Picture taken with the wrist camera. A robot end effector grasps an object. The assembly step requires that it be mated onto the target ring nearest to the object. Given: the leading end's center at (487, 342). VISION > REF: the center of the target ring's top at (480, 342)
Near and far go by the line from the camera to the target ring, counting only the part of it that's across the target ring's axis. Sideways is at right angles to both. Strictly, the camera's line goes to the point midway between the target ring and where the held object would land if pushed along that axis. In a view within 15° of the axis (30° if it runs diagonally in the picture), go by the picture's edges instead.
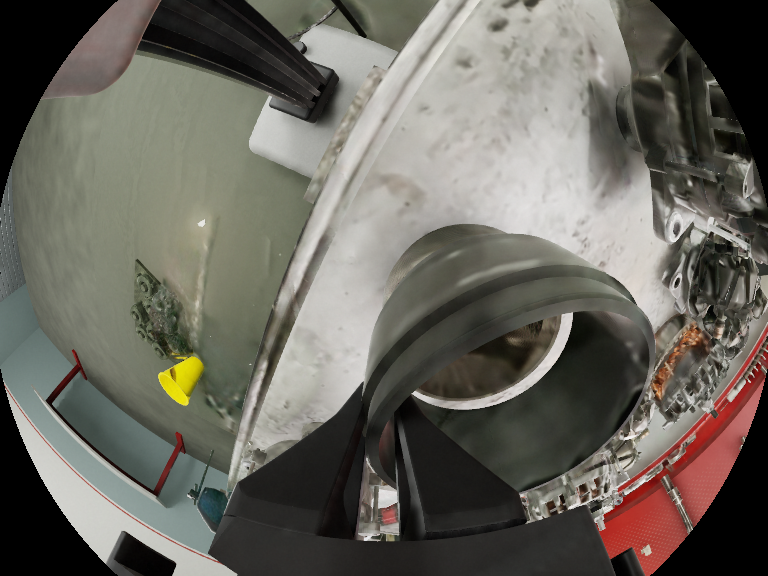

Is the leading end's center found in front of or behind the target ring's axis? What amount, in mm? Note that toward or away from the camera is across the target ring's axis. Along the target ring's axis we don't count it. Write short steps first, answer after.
Leading end at (487, 342), target ring at (480, 342)
Gap along the axis ≈ 14.1 mm
Pushed straight on, it lands at (480, 326)
Its miss has a component of 14.1 px toward the viewer
Scale that way ≈ 1.27 px/mm
Offset = 14.1 / 1.27 = 11.1 mm
Answer: In front, 11.1 mm
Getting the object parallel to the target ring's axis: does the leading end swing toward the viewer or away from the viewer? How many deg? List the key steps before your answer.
If it were straight, the object would be seen about 44° from end-on
It's seen about 40° from end-on
Its back end leans 44 - 40 = 4° toward the viewer, so its leading end points away from the viewer
Answer: Toward, 4°
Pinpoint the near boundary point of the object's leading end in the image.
(443, 246)
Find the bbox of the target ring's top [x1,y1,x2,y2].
[385, 251, 562, 402]
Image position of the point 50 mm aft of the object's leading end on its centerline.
(519, 414)
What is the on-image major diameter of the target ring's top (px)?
184 px
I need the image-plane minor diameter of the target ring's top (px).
141 px
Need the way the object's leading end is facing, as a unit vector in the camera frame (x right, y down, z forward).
[0.04, -0.40, 0.91]
